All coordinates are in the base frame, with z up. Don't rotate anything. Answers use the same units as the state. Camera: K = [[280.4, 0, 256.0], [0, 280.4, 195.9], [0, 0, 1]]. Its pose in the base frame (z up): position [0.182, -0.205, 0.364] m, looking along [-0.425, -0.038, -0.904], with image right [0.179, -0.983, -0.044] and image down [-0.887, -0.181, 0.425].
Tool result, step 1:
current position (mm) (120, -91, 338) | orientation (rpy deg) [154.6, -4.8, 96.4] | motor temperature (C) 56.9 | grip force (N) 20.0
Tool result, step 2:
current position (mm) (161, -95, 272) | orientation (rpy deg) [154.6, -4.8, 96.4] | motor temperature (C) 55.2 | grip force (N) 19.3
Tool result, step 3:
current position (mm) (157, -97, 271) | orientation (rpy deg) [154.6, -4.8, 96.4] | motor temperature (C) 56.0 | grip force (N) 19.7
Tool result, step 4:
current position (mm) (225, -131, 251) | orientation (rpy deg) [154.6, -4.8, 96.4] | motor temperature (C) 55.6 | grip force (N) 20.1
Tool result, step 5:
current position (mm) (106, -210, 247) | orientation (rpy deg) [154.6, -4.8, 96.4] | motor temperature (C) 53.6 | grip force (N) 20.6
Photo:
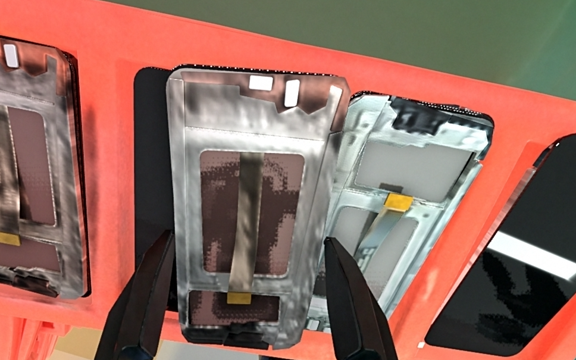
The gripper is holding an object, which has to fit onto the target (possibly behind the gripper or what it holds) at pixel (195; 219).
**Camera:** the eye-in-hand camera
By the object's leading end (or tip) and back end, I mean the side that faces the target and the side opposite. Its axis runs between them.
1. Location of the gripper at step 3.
(157, -97, 271)
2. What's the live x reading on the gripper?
106
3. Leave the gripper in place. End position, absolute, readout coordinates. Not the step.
(106, -210, 247)
